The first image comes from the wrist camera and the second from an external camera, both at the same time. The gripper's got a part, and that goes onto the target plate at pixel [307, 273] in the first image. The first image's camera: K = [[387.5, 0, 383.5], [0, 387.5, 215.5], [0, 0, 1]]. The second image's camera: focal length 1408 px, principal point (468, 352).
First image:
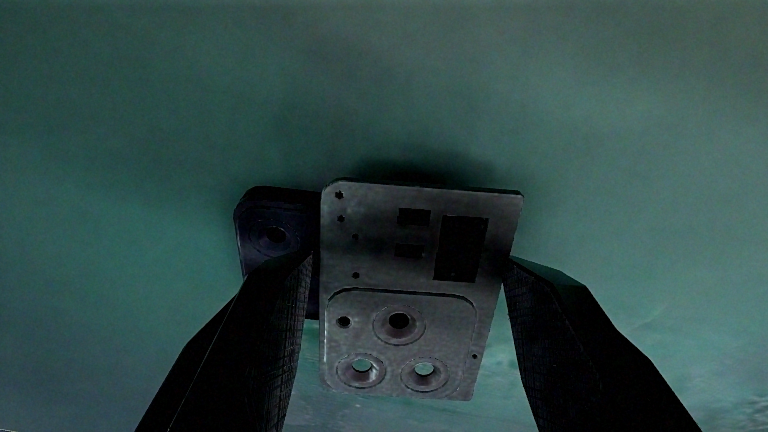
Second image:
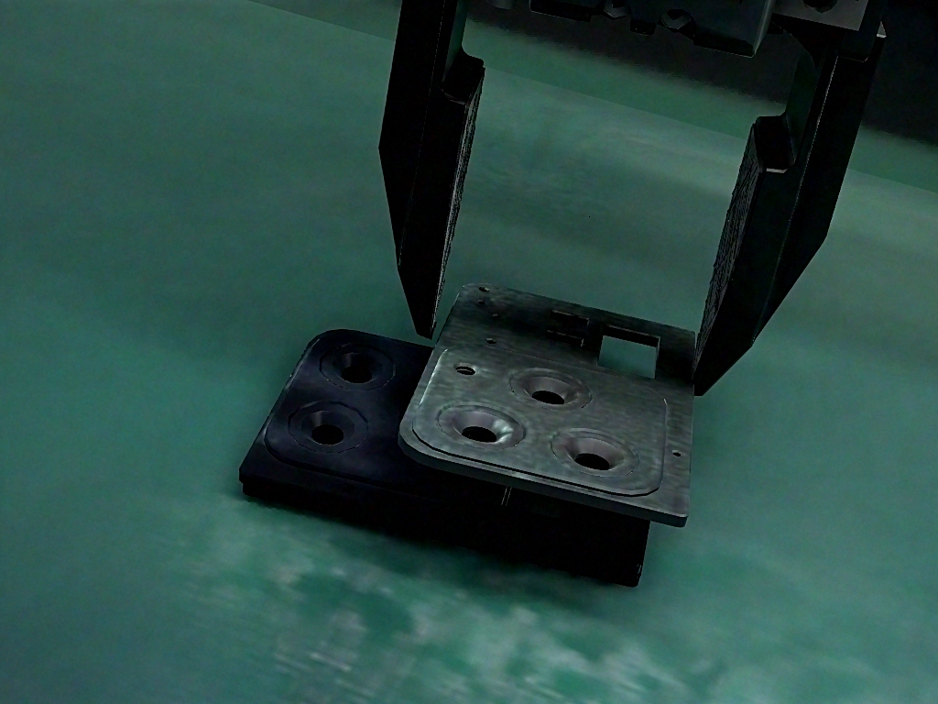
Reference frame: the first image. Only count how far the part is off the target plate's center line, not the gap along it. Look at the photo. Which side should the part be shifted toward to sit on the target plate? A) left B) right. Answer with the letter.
A
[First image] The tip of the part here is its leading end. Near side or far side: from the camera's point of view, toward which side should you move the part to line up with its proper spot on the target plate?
Far side
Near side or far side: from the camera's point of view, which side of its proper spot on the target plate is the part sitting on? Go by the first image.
Near side
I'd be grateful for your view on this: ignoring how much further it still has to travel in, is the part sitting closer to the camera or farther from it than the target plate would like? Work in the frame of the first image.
closer
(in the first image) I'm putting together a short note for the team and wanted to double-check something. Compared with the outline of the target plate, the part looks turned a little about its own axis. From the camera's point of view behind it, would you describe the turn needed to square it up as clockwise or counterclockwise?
Clockwise
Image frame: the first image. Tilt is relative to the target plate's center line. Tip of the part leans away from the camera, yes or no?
Yes
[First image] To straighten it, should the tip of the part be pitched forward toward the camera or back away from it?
The tip should be pitched forward toward the camera.
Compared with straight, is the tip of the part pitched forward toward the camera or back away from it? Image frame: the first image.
The tip is pitched back away from the camera.
